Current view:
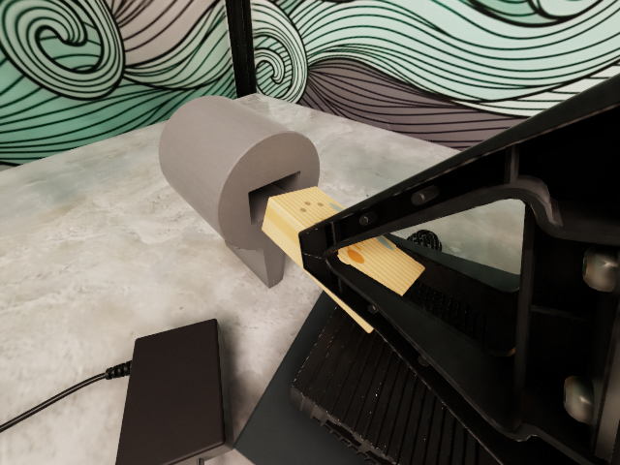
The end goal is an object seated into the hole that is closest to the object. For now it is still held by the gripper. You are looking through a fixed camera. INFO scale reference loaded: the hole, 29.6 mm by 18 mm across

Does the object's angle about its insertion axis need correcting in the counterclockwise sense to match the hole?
Yes.
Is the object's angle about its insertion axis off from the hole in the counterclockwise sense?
No.
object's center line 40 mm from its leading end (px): (358, 264)
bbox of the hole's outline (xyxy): [247, 170, 300, 225]
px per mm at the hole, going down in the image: 2.2
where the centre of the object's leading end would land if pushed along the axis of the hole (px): (276, 197)
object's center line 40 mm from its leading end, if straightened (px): (362, 258)
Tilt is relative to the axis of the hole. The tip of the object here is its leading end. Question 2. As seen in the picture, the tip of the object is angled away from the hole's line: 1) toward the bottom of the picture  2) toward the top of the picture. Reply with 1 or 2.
2
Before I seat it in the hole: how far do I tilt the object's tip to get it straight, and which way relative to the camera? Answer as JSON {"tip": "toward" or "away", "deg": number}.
{"tip": "away", "deg": 3}
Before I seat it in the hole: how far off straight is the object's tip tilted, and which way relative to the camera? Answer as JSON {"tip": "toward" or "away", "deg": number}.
{"tip": "toward", "deg": 3}
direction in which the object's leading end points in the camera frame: [-0.69, -0.59, 0.41]
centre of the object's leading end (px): (289, 206)
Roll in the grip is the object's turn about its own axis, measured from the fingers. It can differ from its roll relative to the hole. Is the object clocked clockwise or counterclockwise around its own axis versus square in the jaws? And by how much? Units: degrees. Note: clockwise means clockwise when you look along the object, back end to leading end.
counterclockwise, 1 degree
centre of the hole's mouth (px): (276, 197)
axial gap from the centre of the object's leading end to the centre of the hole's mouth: 9.0 mm
